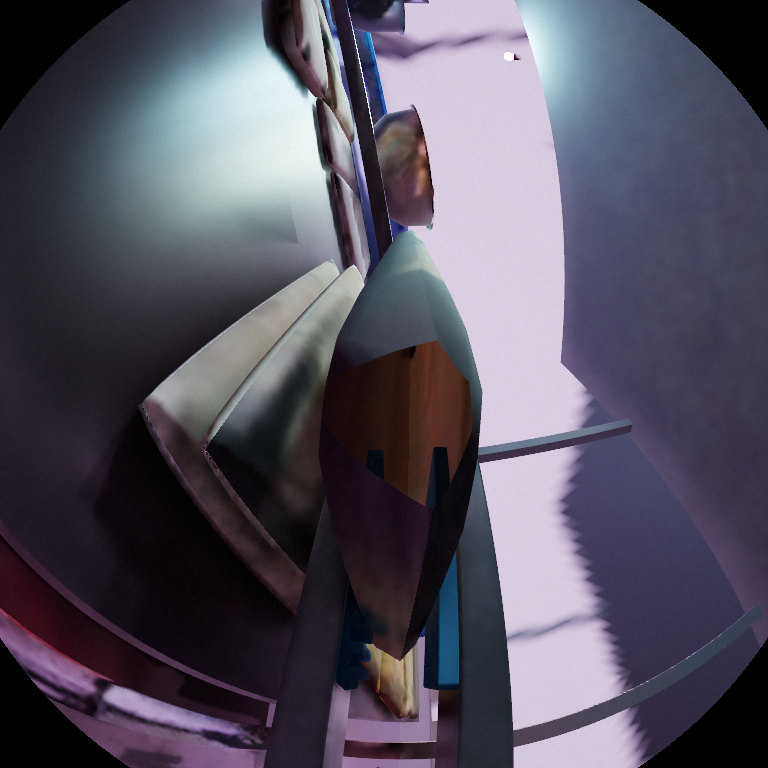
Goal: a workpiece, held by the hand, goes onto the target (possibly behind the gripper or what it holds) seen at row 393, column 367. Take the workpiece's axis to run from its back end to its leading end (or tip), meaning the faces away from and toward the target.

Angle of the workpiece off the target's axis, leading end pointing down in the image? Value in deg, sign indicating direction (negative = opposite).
-9
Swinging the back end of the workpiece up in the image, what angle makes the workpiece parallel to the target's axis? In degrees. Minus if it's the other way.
9
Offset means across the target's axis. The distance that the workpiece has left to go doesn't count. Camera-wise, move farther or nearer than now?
Farther
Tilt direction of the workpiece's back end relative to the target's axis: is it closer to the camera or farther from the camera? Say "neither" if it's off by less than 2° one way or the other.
neither
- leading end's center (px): (386, 361)
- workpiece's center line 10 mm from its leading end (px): (413, 361)
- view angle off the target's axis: 81°
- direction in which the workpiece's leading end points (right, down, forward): [-1.00, -0.02, 0.07]
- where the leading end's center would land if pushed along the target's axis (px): (356, 365)
